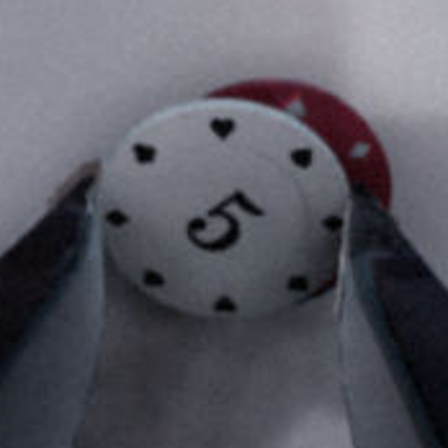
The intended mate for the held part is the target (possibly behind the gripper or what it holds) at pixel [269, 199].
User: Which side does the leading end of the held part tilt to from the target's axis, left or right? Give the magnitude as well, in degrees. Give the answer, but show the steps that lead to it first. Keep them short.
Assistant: Leading end at (224, 212)
10 mm back along its center line: (220, 246)
If it were straight, that would be at (221, 239)
The difference has a component of 1.6 px left
At about 7.12 px/mm, that's 1.6 / 7.12 = 0.2 mm
Its rear end leans asin(0.2 / 10) = 1° that way, so its leading end points right
=> right, 1°
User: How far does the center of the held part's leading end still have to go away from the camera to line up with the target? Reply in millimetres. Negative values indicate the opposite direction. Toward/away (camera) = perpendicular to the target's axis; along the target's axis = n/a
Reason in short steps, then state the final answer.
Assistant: Leading end at (224, 212), target at (269, 199)
Gap along the axis ≈ 2.8 mm
Pushed straight on, it lands at (224, 205)
Its miss has a component of 6.1 px farther from the camera
Scale that way ≈ 5.69 px/mm
Offset = 6.1 / 5.69 = 1.1 mm
=> -1.1
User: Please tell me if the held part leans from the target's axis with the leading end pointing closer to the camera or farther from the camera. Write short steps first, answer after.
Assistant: If it were straight, the held part would be seen about 24° from end-on
It's seen about 31° from end-on
Its rear end leans 31 - 24 = 7° farther from the camera, so its leading end points closer to the camera
=> closer
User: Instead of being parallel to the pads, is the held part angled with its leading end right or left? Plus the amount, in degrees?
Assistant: Can't tell exactly from this view: somewhere between 11° left and 20° right. I'd look again from closer, or from another side.
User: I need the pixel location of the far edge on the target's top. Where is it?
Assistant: (267, 303)
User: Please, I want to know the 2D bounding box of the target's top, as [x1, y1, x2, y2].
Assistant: [146, 82, 392, 302]
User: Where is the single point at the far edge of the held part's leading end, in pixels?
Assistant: (224, 308)
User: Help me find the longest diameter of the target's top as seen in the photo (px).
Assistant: 247 px
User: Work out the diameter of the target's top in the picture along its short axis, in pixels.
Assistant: 219 px
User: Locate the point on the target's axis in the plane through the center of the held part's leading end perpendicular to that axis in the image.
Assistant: (270, 206)
